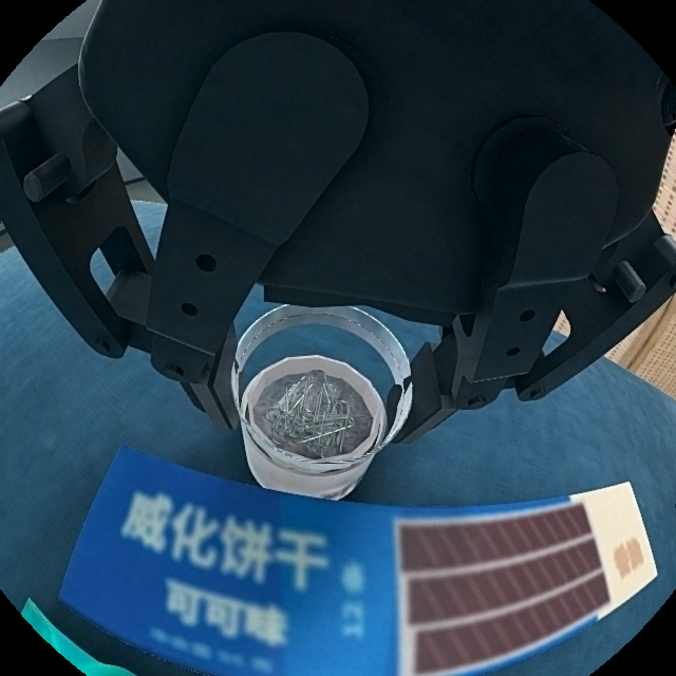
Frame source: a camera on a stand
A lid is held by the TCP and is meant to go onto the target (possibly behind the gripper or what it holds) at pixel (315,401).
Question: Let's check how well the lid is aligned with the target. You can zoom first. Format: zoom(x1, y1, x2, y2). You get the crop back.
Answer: zoom(190, 270, 430, 510)
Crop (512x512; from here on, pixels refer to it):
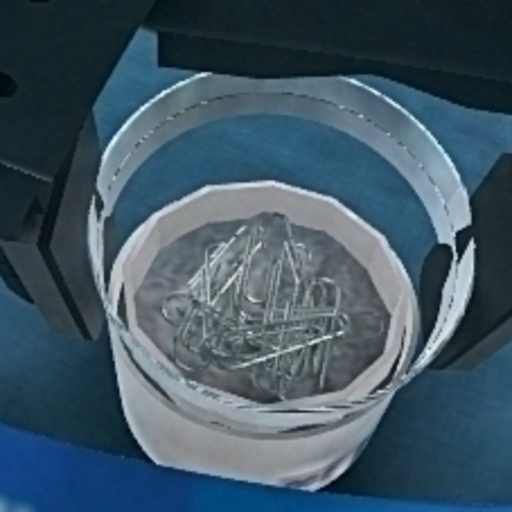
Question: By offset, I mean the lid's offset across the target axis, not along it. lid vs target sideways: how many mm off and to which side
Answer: 1 mm, right
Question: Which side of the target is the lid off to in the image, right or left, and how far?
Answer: Right, 1 mm
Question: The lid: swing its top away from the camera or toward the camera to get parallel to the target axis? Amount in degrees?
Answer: away, 15°
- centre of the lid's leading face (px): (277,252)
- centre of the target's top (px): (267,280)
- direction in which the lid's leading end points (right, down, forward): [-0.17, 0.57, 0.80]
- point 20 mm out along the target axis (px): (281,197)
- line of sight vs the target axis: 39°
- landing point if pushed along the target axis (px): (272,280)
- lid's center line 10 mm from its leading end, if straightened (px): (285,209)
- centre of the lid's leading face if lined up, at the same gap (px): (272,251)
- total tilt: 15°
